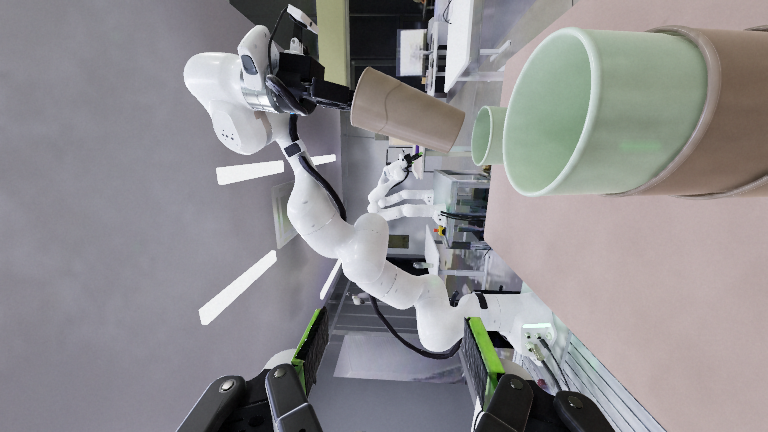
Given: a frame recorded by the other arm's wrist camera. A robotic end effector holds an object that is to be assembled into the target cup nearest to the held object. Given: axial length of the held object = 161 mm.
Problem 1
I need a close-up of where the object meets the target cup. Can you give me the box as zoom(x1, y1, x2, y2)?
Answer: zoom(280, 40, 500, 260)
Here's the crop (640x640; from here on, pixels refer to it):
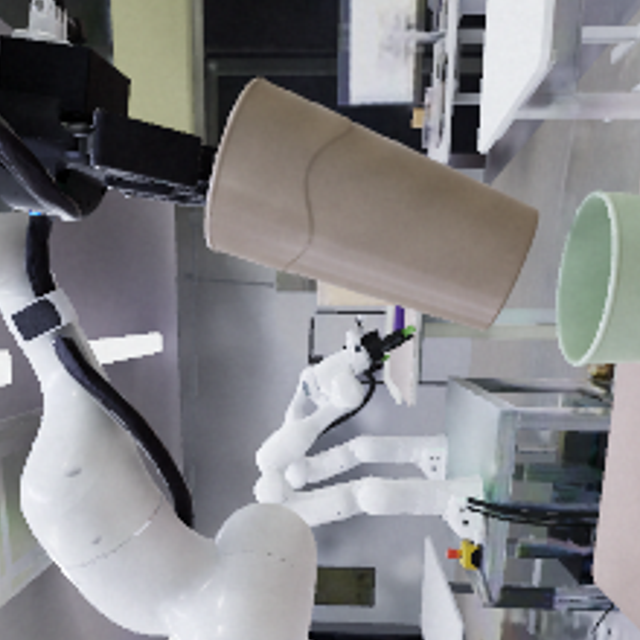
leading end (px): (511, 272)
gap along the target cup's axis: 3.7 cm
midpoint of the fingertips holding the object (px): (283, 186)
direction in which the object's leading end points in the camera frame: [0.93, 0.36, -0.01]
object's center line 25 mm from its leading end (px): (468, 256)
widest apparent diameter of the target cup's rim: 166 px
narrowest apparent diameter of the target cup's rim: 49 px
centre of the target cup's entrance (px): (582, 281)
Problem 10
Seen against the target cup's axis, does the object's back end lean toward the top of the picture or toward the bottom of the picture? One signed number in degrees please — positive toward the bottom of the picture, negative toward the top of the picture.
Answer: -19
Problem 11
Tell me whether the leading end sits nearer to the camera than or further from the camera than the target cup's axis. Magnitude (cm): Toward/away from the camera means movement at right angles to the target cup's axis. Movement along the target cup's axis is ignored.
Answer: Hard to tell from this view: probably between 0.1 cm nearer and 2.0 cm further. A closer look or another angle would help.
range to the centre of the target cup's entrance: 43.2 cm
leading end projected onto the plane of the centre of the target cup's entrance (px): (581, 273)
